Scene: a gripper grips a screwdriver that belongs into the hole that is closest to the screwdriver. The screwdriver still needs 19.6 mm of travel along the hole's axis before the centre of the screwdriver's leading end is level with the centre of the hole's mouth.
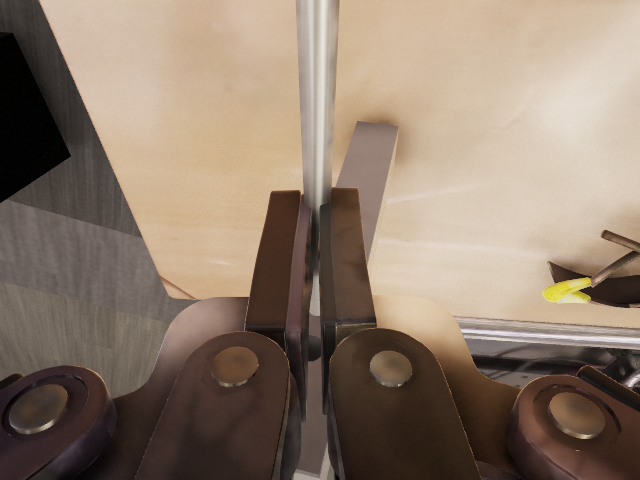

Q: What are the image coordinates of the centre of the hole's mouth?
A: (309, 347)

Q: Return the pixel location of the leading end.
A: (317, 309)

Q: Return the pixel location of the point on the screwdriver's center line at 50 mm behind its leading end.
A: (310, 156)

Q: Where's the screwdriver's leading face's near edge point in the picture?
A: (317, 317)

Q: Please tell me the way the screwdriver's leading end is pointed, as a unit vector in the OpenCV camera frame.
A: [0.02, 0.61, 0.79]

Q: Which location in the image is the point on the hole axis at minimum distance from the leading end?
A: (306, 309)

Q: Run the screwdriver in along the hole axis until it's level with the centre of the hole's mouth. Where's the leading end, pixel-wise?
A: (319, 347)

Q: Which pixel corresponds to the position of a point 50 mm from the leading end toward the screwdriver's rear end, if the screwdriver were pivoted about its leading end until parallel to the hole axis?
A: (309, 144)

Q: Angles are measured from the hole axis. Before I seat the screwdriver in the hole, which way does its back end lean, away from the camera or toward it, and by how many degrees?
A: Toward the camera, by 3 degrees.

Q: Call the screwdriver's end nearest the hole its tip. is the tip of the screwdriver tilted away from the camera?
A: yes
